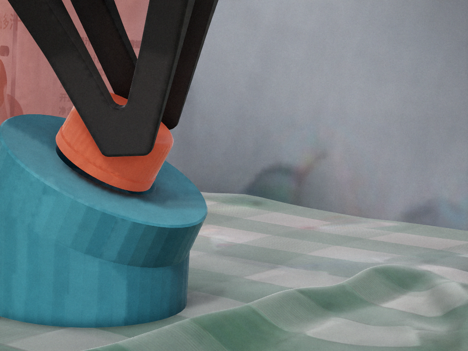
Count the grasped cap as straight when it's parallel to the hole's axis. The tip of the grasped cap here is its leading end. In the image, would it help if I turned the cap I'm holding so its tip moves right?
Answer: Yes
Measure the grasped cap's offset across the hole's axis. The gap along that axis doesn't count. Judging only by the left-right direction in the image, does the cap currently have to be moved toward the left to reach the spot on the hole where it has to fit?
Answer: No
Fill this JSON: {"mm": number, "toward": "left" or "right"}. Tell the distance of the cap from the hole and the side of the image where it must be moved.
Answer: {"mm": 1.4, "toward": "right"}
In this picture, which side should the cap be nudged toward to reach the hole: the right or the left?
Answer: It should be nudged toward the right.
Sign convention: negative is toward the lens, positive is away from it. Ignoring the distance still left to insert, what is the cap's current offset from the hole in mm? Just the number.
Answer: -5.9
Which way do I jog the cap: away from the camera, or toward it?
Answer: away
